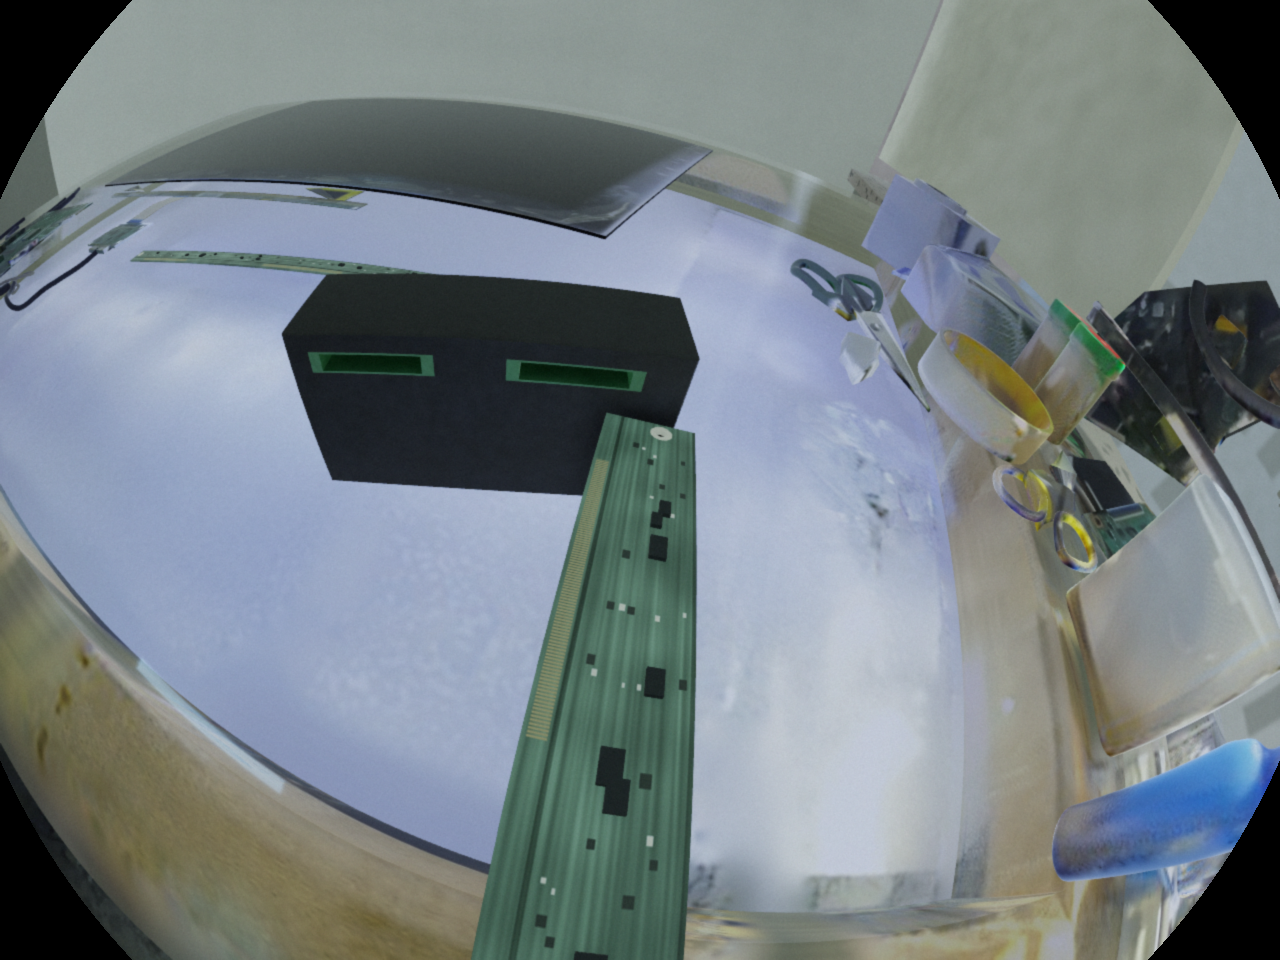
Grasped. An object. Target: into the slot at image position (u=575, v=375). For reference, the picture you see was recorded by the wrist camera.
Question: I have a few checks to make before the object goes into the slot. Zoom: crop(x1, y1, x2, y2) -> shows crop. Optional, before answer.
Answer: crop(410, 270, 810, 670)
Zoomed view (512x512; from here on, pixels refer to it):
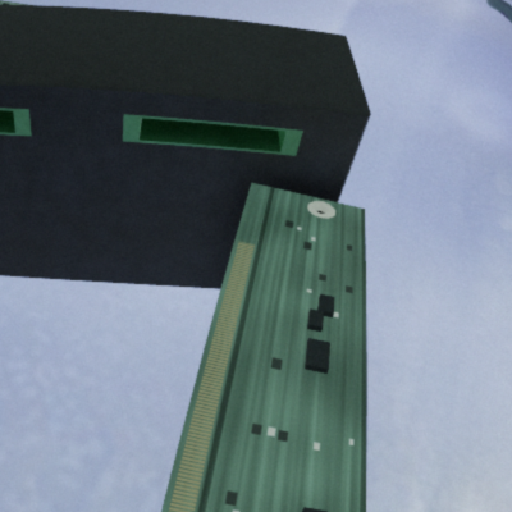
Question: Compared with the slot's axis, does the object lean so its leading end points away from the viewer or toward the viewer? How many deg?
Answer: away, 15°
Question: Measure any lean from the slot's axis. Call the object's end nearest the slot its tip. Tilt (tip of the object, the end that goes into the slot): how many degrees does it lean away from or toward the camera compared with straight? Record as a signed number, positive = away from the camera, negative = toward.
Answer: 15°
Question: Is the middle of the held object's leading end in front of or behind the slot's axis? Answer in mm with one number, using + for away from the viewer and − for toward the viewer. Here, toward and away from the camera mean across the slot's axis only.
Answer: 12
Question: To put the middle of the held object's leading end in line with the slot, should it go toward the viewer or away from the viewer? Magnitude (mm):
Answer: toward, 12 mm
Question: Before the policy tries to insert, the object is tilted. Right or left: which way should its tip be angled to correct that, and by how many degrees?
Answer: Left, 10 degrees
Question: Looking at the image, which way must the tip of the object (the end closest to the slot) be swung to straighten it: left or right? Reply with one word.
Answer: left
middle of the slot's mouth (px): (212, 135)
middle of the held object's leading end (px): (307, 198)
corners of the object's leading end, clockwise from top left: (251, 182), (364, 208), (363, 213), (250, 187)
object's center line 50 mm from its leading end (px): (275, 442)
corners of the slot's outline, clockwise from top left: (140, 118), (286, 131), (280, 152), (139, 140)
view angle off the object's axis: 31°
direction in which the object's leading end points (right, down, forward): [0.08, -0.60, 0.80]
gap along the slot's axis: 4 mm
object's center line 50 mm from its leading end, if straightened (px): (351, 491)
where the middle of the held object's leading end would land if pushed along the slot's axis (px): (305, 183)
